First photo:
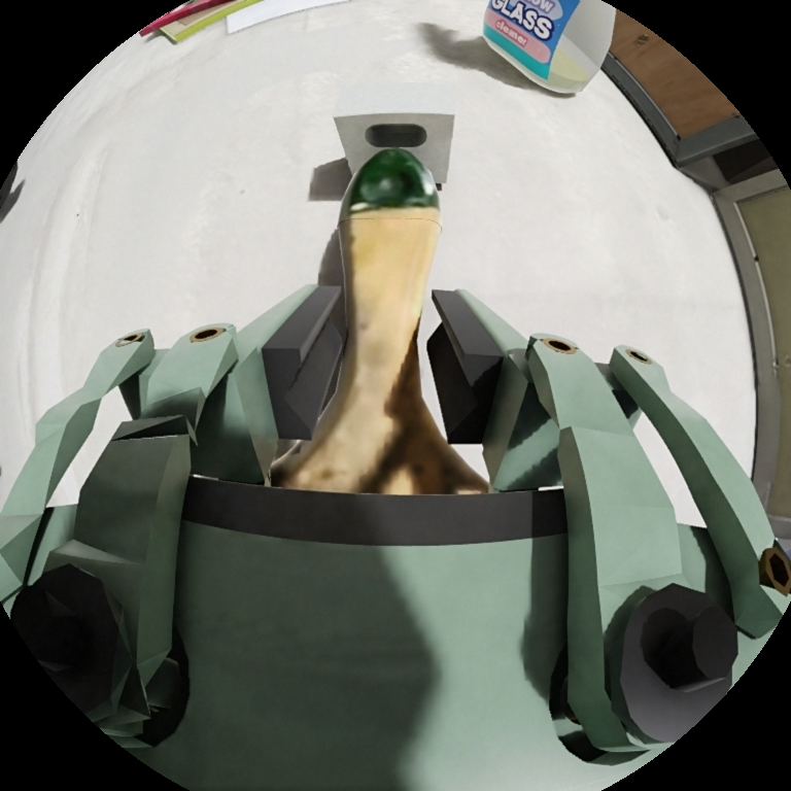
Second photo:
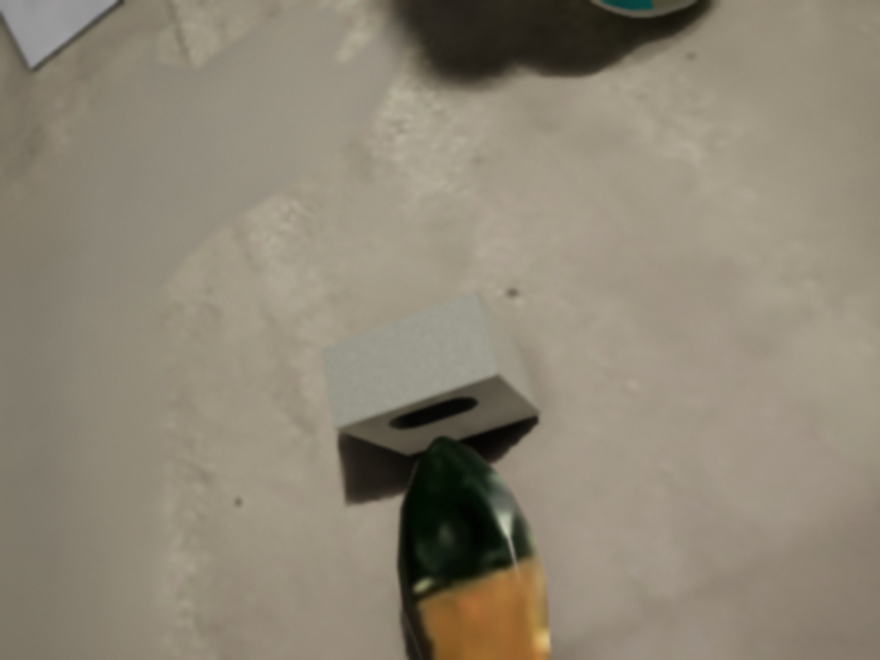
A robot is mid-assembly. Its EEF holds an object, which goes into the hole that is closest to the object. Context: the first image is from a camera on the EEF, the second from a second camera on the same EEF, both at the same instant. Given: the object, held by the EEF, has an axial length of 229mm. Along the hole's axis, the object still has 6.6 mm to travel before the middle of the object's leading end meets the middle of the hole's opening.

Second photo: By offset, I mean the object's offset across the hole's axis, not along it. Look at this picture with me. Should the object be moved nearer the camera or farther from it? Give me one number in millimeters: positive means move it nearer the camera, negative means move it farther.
+2.6 mm
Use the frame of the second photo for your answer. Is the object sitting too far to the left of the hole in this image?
No
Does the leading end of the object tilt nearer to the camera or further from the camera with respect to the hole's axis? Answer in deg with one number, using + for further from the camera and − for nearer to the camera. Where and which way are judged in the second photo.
1
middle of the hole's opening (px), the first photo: (395, 135)
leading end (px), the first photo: (395, 149)
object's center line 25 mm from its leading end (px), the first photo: (391, 193)
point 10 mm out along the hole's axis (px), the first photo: (394, 151)
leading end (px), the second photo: (441, 438)
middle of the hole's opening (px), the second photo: (433, 413)
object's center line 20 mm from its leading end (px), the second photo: (456, 511)
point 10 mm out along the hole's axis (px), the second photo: (440, 448)
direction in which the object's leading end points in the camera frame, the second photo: [-0.20, -0.89, 0.42]
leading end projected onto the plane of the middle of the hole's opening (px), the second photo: (436, 415)
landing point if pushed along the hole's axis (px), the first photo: (395, 140)
